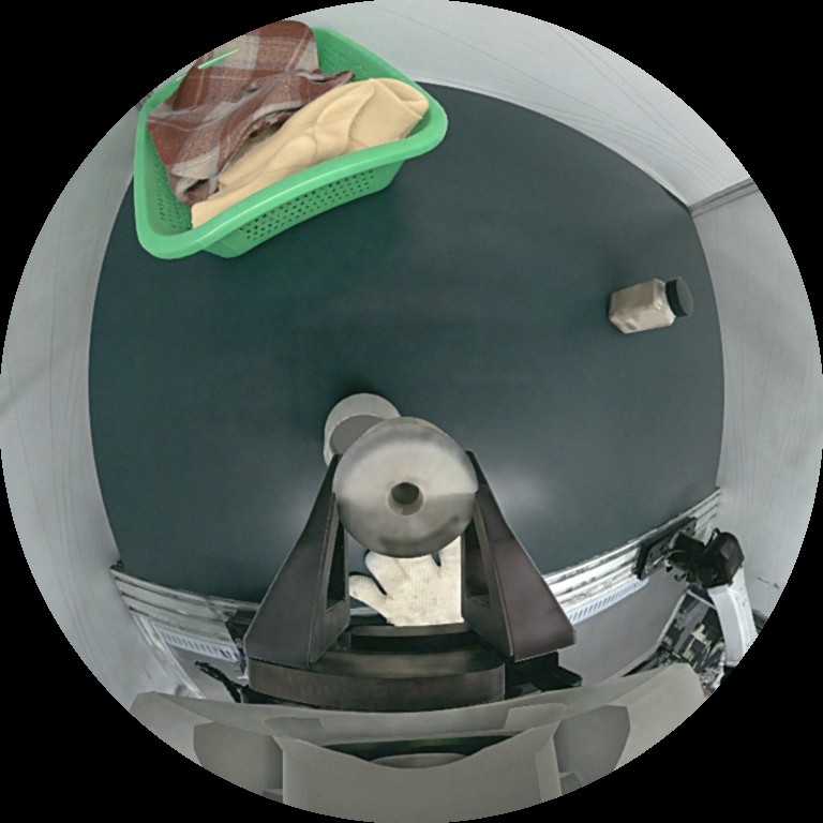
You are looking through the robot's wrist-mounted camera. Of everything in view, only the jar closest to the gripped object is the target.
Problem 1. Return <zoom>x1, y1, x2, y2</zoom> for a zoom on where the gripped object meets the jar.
<zoom>260, 370, 510, 620</zoom>
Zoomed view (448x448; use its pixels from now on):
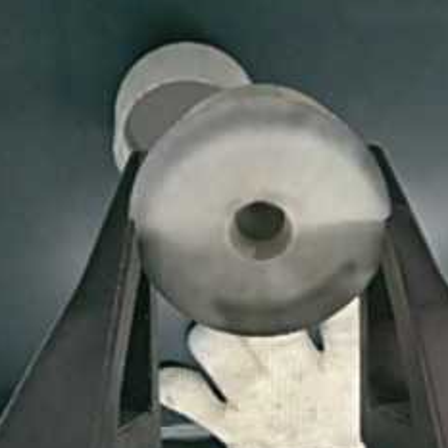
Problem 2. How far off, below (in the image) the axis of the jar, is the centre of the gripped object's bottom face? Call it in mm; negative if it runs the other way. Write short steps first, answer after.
Leading end at (258, 181), jar at (186, 149)
Gap along the axis ≈ 33.0 mm
Pushed straight on, it lands at (244, 152)
Its miss has a component of 4.7 px toward the bottom of the picture
Scale that way ≈ 3.08 px/mm
Offset = 4.7 / 3.08 = 1.5 mm
Final answer: 1.5
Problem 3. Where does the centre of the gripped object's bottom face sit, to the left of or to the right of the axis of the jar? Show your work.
Leading end at (258, 181), jar at (186, 149)
Gap along the axis ≈ 33.0 mm
Pushed straight on, it lands at (244, 152)
Its miss has a component of 58.0 px right
Scale that way ≈ 3.17 px/mm
Offset = 58.0 / 3.17 = 18.3 mm
Final answer: Right
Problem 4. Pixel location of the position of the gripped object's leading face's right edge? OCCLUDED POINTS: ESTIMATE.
(355, 179)
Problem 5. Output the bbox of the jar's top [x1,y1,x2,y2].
[113, 75, 260, 218]
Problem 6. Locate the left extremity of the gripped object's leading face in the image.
(161, 180)
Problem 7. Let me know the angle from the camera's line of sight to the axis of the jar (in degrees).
12 deg
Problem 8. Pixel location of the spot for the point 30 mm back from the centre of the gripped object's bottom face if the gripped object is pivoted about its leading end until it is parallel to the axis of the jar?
(279, 221)
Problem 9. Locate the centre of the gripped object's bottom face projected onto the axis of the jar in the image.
(186, 177)
